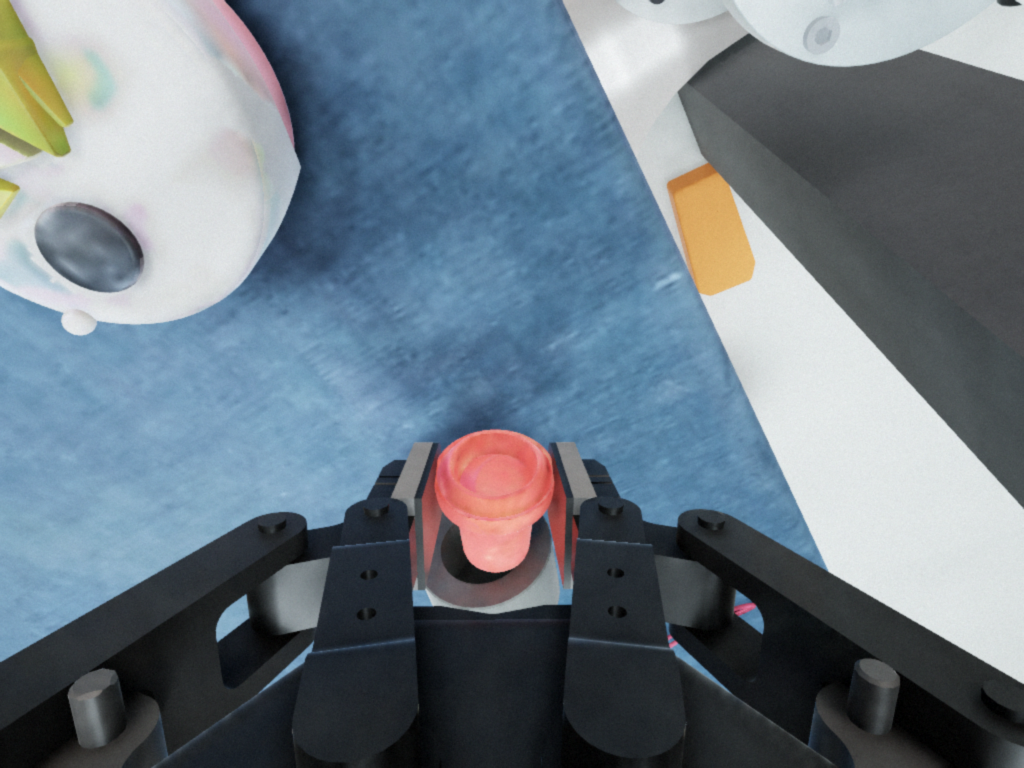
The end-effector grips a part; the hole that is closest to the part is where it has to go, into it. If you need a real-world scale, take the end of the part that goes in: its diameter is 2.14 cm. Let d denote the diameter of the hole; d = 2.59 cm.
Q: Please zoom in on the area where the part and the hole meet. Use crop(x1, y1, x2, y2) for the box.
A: crop(350, 410, 610, 670)
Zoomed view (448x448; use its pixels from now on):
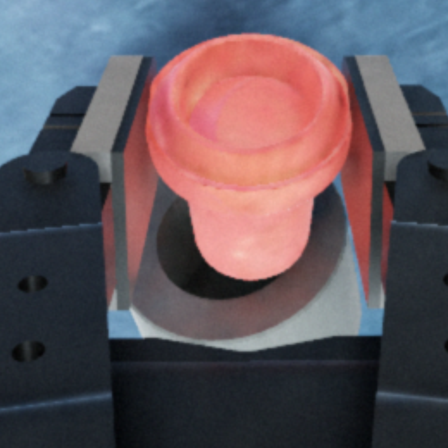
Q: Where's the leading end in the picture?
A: [252, 235]
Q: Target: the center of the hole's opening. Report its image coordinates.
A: [229, 232]
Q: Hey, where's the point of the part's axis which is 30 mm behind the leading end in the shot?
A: [249, 115]
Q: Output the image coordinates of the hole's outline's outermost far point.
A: [213, 175]
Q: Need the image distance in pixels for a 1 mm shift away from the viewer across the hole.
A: 4.8
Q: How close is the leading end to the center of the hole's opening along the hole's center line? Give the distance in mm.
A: 3.2 mm
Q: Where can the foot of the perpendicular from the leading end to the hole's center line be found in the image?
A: [226, 221]
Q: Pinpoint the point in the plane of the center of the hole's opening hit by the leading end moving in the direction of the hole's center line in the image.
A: [255, 246]
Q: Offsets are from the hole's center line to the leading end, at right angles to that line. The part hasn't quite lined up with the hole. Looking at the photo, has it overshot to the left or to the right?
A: It has overshot to the right.
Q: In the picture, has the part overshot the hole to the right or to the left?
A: It has overshot to the right.
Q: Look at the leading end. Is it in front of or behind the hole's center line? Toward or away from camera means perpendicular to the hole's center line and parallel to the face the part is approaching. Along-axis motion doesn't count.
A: in front
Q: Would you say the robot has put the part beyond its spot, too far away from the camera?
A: No
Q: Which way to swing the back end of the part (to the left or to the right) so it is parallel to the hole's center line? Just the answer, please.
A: left
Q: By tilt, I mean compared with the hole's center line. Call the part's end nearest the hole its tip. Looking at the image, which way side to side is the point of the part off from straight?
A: Left
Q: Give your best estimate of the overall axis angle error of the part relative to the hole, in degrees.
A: 9°
